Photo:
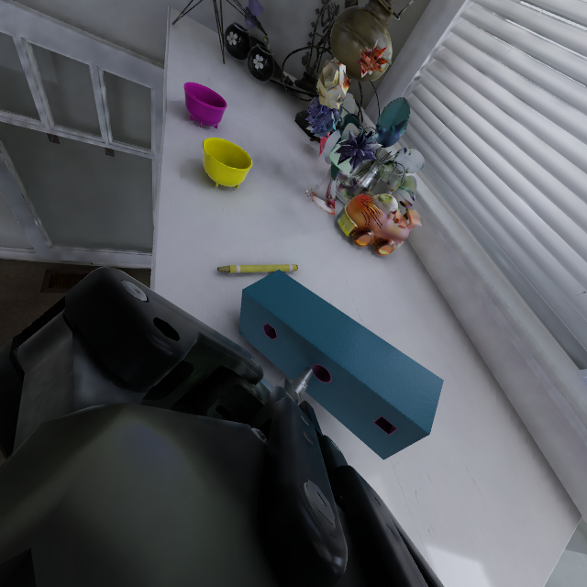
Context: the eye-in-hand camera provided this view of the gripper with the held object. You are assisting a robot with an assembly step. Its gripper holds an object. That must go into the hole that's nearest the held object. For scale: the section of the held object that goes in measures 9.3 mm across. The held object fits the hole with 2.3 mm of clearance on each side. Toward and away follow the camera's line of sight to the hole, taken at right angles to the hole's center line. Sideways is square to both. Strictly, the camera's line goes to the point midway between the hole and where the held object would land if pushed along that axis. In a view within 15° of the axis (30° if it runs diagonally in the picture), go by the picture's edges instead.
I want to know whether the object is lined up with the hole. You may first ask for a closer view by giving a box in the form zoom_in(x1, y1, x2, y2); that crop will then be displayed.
zoom_in(260, 310, 360, 410)
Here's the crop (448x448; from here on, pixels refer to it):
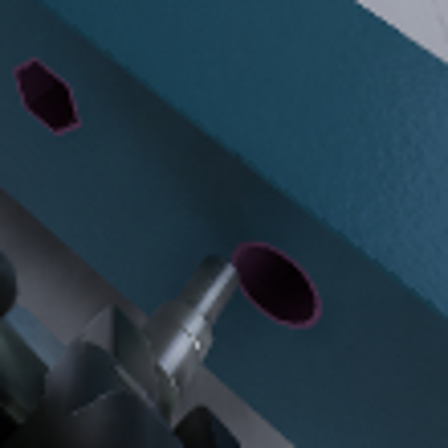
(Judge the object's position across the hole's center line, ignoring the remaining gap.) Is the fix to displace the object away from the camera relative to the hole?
Yes
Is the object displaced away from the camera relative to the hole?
No
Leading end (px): [221, 271]
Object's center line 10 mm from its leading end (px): [189, 319]
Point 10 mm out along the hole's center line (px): [237, 331]
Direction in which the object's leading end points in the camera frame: [0.50, -0.41, 0.76]
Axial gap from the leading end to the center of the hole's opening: 0.0059 m
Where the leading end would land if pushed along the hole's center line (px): [243, 245]
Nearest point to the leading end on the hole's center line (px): [253, 312]
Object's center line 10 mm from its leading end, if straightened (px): [181, 318]
